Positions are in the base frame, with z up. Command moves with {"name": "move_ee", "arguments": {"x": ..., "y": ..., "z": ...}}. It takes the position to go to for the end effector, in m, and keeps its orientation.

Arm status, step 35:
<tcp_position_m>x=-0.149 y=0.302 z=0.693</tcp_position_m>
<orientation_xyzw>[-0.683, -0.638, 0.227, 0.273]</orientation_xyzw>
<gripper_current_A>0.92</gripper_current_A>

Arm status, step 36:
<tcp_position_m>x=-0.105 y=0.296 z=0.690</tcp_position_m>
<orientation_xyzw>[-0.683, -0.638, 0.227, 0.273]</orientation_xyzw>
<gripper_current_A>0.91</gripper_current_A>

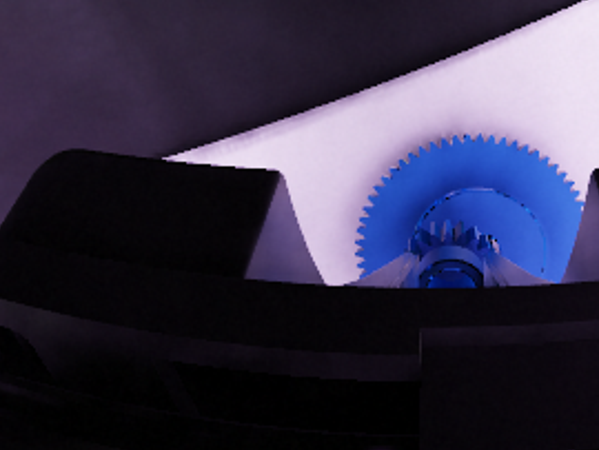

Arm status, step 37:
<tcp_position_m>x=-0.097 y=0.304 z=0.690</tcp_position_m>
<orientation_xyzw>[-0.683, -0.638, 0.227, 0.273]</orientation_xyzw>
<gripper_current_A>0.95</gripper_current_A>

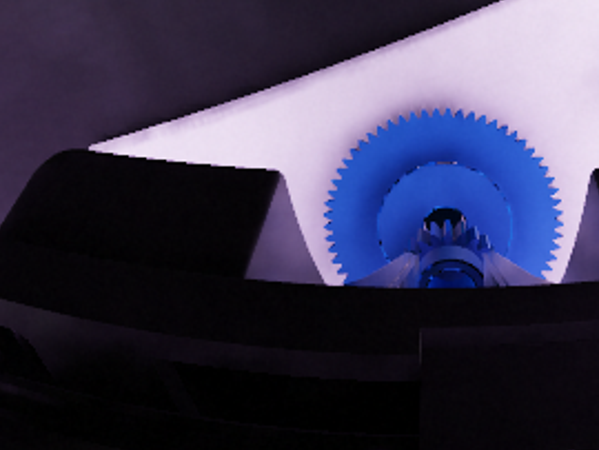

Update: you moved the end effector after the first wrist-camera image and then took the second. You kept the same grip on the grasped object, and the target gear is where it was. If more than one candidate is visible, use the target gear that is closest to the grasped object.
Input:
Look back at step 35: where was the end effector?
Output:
x=-0.149 y=0.302 z=0.693

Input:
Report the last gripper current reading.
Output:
0.95 A

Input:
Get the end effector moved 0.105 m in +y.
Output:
{"name": "move_ee", "arguments": {"x": -0.097, "y": 0.409, "z": 0.690}}
